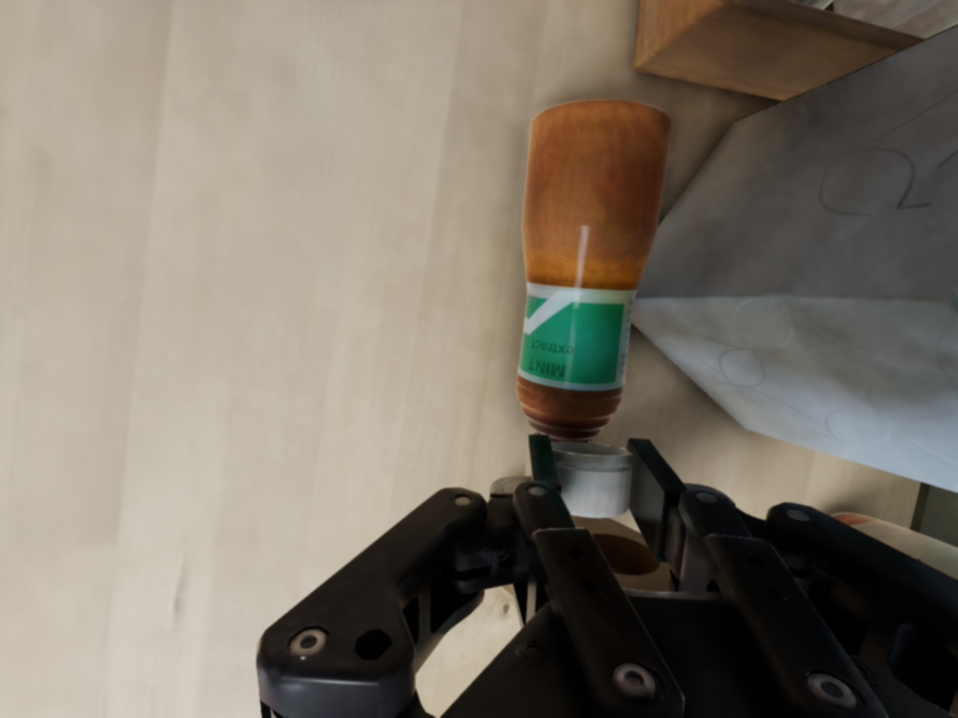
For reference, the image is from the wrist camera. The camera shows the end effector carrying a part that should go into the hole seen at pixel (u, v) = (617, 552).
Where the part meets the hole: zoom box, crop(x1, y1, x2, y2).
crop(400, 428, 690, 718)
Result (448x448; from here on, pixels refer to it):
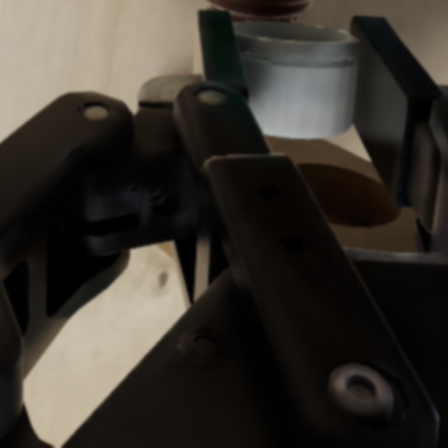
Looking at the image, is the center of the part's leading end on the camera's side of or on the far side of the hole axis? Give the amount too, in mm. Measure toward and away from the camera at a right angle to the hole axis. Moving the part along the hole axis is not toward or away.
19.9 mm to the camera's side
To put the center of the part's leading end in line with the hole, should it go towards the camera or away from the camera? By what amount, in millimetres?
19.9 mm away
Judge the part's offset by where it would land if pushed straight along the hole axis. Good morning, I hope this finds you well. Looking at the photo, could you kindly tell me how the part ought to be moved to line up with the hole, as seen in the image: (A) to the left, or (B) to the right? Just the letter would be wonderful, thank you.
B
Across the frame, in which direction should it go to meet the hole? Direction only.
right
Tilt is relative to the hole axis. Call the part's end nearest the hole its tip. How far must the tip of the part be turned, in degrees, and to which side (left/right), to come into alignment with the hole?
3.6 degrees, left
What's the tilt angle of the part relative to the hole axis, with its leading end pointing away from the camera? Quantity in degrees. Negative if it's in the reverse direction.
-6.6
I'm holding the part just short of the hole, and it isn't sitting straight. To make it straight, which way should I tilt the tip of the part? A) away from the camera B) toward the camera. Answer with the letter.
A
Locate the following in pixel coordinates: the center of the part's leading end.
(284, 122)
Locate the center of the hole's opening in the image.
(334, 192)
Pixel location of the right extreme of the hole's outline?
(401, 206)
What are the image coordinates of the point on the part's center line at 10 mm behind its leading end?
(286, 75)
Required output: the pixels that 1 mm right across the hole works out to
4.4
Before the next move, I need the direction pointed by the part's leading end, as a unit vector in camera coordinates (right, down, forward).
[-0.05, 1.00, -0.03]
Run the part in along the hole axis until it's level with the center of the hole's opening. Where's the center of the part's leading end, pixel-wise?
(274, 221)
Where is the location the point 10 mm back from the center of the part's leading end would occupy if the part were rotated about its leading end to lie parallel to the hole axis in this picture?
(289, 77)
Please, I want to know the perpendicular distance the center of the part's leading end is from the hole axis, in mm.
23.5
